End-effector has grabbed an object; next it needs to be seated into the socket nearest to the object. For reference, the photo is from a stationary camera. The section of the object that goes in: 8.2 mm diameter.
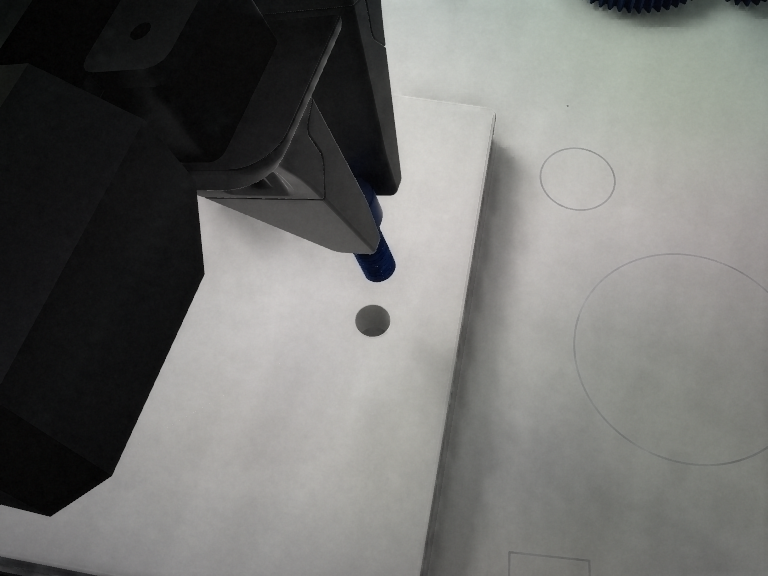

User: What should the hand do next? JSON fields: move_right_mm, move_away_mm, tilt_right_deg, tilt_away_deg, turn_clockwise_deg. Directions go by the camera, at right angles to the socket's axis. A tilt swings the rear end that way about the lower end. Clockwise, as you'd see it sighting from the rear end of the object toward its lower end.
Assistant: {"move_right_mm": -2.5, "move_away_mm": -4.5, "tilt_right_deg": 14, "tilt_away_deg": -7, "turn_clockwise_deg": 0}
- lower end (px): (380, 268)
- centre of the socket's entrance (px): (372, 320)
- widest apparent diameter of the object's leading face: 33 px
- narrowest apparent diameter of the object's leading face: 27 px
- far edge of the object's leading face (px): (379, 255)
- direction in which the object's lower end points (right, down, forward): [0.25, 0.52, 0.81]
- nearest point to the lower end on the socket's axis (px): (370, 285)
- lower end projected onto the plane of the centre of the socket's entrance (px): (381, 304)
